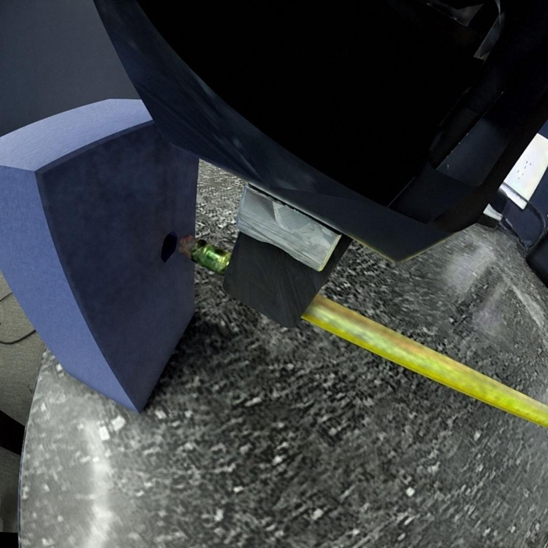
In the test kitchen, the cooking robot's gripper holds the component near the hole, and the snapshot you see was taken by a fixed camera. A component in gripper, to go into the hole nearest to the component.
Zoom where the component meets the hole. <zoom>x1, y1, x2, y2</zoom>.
<zoom>140, 170, 260, 290</zoom>
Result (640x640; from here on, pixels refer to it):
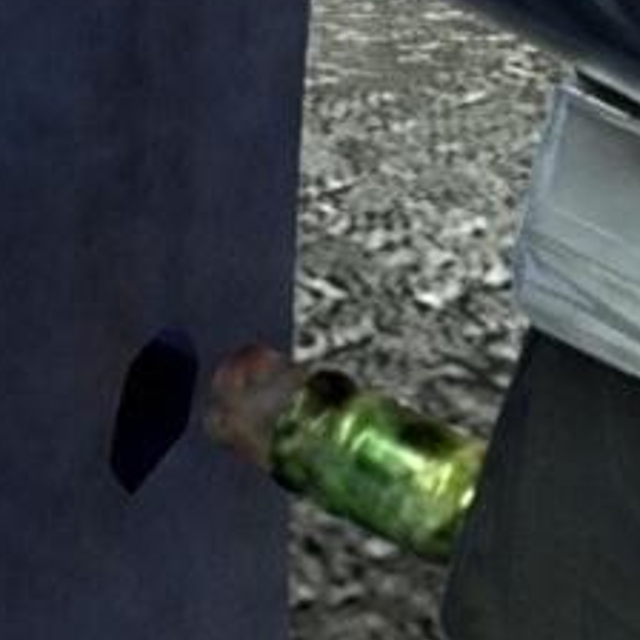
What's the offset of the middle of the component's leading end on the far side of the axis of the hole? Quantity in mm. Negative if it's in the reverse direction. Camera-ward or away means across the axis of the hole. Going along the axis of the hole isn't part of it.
0
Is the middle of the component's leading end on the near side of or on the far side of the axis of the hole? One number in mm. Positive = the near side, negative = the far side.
0
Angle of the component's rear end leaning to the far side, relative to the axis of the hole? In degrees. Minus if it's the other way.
-7
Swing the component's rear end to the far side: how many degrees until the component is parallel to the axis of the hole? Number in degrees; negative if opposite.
7
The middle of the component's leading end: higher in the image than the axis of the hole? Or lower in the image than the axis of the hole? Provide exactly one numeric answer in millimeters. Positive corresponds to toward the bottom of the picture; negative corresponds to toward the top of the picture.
-2
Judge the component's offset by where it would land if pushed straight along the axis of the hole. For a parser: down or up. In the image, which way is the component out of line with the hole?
up
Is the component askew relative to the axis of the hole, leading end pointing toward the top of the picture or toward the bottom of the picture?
up
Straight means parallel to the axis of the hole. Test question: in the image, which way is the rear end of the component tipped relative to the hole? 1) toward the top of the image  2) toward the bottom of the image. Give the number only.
2
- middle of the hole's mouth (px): [156, 410]
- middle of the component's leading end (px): [230, 389]
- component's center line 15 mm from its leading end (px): [449, 499]
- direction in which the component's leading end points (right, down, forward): [-0.89, -0.43, 0.16]
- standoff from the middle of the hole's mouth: 4 mm
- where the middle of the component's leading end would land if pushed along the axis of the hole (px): [169, 370]
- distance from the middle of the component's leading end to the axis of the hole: 2 mm
